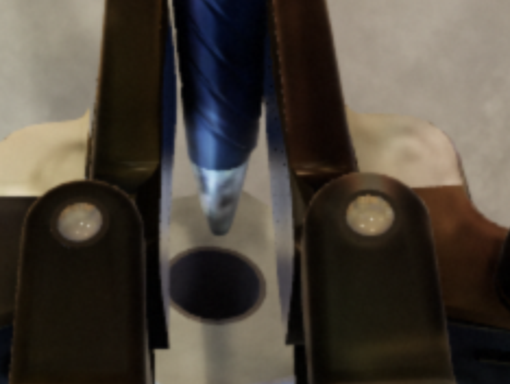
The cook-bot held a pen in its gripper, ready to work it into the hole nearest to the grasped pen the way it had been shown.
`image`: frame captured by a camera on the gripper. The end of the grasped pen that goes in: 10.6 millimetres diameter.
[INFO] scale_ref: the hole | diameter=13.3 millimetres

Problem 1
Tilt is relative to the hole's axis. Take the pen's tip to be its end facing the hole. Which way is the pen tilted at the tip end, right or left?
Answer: Right
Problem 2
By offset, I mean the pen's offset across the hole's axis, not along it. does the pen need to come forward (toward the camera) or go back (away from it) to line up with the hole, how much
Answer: forward, 7.0 mm
